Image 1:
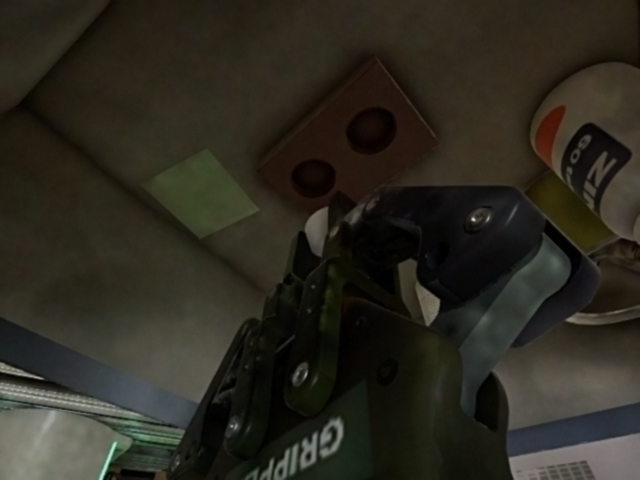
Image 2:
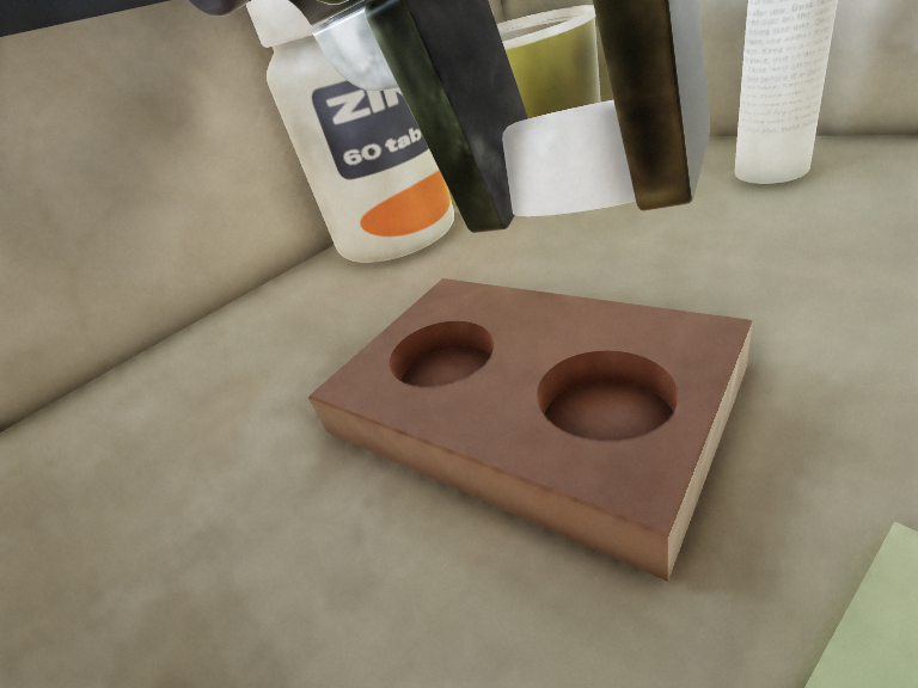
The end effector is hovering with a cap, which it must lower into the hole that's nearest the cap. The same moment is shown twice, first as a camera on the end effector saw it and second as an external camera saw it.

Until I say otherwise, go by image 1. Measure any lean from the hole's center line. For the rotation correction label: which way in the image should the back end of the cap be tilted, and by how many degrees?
Left, 14.3°
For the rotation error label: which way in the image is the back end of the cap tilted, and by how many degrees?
Right, 14.3°
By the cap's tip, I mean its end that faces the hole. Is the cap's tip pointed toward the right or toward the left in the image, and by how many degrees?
Toward the left, 14.3°
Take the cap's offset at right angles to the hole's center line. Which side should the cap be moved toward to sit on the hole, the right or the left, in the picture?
left
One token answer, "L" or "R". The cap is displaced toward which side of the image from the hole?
R
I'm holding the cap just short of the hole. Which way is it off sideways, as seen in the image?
Right.
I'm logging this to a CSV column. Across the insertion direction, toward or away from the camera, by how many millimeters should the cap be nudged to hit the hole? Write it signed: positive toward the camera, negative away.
3
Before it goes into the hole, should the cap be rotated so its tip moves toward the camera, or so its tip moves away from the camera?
It should be rotated so its tip moves away from the camera.
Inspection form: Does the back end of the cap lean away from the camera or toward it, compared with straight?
The back end leans 6.1° away from the camera.
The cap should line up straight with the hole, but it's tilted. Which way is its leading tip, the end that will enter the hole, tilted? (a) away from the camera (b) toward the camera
b
